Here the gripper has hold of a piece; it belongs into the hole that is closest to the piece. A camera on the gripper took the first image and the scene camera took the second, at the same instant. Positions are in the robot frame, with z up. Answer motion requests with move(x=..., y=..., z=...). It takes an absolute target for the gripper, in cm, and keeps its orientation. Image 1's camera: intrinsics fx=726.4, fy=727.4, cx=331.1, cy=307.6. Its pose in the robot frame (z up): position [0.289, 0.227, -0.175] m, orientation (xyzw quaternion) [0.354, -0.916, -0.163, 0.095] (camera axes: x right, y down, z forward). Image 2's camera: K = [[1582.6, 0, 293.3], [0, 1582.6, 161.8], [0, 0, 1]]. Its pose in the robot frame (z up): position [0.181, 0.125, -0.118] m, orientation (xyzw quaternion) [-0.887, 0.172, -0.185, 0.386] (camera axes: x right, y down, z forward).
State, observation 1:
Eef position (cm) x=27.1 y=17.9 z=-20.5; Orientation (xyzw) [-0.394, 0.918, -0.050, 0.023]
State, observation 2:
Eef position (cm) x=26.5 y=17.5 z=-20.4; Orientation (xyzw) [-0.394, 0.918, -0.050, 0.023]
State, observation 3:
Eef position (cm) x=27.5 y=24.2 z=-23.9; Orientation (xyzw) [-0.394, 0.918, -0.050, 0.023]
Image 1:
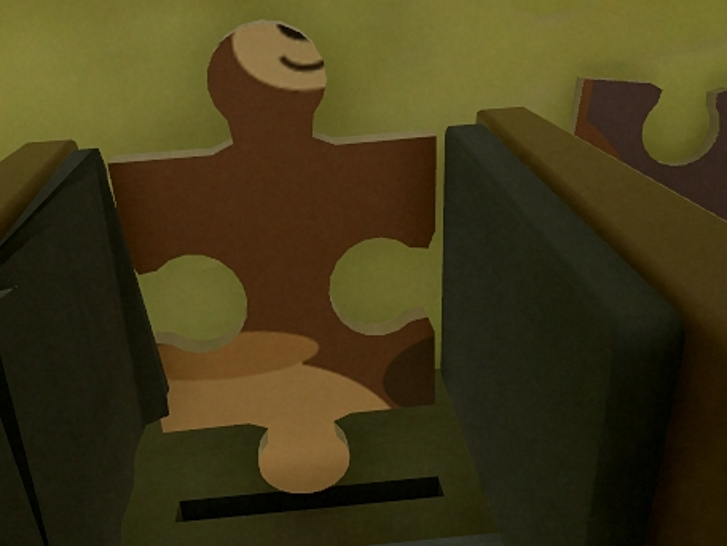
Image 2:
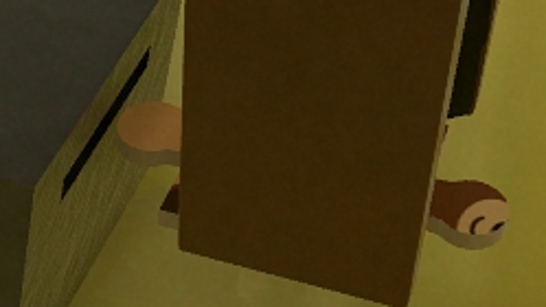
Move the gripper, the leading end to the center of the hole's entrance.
move(x=27.4, y=24.3, z=-23.9)
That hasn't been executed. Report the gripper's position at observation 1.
x=27.1 y=17.9 z=-20.5
